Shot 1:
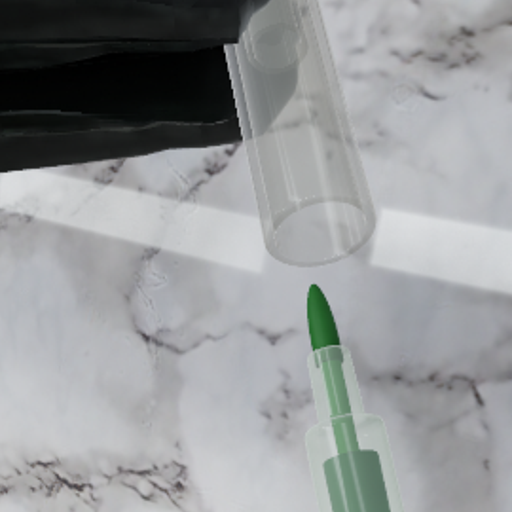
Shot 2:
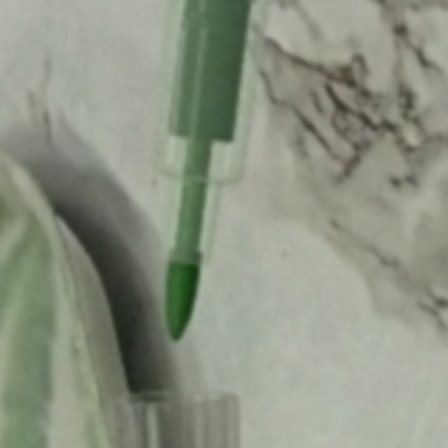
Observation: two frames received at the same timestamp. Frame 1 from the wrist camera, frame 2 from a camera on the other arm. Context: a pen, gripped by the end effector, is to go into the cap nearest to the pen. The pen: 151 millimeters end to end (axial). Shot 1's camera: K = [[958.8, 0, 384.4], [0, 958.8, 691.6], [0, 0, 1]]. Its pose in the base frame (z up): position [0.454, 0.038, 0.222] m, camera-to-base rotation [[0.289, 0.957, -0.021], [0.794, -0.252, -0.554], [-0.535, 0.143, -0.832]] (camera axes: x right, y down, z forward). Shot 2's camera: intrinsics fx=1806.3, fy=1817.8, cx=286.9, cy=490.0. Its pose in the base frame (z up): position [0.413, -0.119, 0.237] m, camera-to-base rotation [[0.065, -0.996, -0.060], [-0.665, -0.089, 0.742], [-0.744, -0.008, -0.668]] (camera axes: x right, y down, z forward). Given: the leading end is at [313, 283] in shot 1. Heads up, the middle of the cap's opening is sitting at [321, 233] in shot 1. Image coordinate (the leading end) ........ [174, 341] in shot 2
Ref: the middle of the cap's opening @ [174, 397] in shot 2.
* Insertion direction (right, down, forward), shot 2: [0.02, 0.99, 0.14]
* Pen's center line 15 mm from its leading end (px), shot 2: [199, 150]
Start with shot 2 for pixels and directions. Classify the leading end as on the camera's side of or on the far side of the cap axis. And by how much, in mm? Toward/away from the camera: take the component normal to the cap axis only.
2 mm to the camera's side
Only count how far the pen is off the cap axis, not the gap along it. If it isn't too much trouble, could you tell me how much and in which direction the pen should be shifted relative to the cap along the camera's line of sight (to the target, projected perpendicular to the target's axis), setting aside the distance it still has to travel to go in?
2 mm away from the camera
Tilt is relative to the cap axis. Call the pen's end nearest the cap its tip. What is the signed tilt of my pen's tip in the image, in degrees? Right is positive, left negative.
-9°
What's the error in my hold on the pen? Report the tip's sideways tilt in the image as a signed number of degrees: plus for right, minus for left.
-9°
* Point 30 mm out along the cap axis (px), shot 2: [164, 14]
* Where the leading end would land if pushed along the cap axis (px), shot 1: [302, 237]
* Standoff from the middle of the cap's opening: 5 mm
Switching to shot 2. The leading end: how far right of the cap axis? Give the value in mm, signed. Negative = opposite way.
0
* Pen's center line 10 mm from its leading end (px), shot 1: [336, 393]
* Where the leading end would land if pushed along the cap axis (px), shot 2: [176, 399]
